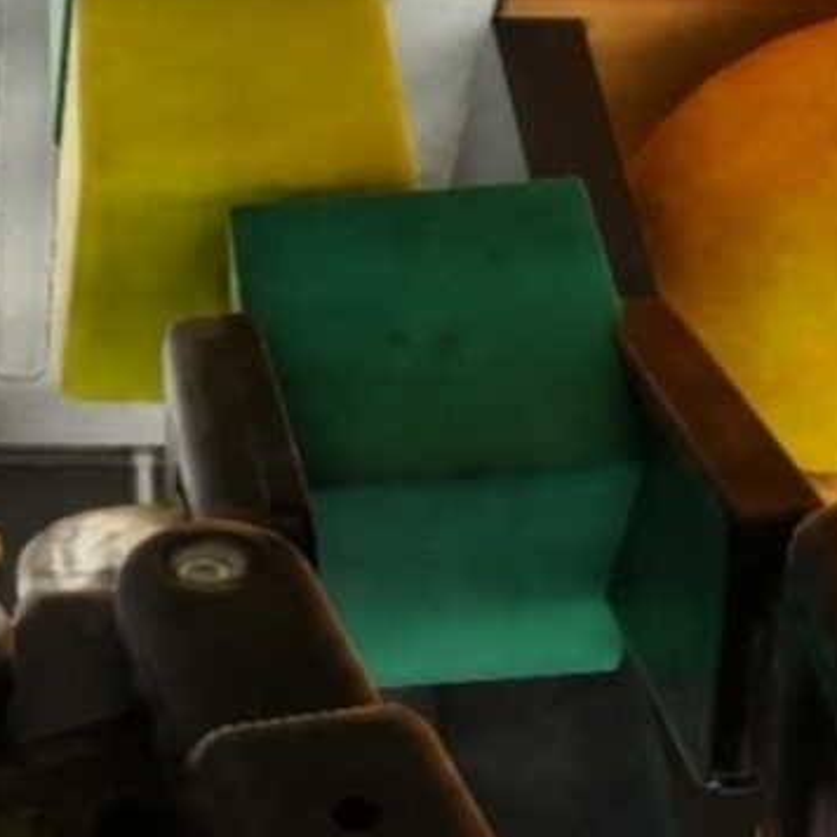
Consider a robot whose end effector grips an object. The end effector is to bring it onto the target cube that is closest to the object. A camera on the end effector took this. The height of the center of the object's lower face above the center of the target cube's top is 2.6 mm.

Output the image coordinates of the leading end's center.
(397, 304)

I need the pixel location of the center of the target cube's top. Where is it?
(231, 309)

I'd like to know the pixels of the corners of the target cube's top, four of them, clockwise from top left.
(80, 190), (422, 199), (366, 415), (61, 409)

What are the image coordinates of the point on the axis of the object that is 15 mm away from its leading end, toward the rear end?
(424, 441)

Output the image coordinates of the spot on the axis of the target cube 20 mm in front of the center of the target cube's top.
(249, 491)

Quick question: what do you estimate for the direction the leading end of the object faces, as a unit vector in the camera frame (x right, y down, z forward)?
[-0.04, -0.73, 0.68]

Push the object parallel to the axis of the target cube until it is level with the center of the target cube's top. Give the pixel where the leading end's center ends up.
(393, 281)

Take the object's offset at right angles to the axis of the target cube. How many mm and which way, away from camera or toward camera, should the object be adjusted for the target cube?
0.9 mm away from the camera.

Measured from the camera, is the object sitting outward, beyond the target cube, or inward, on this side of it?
Inward

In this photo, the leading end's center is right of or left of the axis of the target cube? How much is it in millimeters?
right, 14.5 mm

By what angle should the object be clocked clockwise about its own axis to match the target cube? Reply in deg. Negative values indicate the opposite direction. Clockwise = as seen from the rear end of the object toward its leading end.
7.7

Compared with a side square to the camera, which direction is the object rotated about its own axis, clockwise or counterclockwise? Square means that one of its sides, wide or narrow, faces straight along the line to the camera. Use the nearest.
clockwise
